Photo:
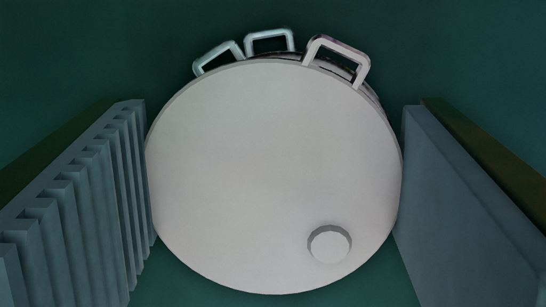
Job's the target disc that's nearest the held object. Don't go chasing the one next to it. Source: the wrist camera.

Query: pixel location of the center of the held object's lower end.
[277, 173]
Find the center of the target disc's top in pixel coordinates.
[279, 153]
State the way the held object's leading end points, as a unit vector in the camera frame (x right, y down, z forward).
[0.04, -0.41, 0.91]
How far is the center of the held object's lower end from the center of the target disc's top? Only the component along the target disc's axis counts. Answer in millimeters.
Hard to tell from nearly end-on: probably 7 to 18 mm. A side view would settle it.
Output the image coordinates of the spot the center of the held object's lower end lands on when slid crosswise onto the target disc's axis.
[278, 174]
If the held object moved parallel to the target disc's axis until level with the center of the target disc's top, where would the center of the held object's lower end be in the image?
[278, 152]
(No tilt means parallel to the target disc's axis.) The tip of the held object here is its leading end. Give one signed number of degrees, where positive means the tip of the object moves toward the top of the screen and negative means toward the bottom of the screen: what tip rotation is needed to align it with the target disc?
-11
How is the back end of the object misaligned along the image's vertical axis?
Tilted down
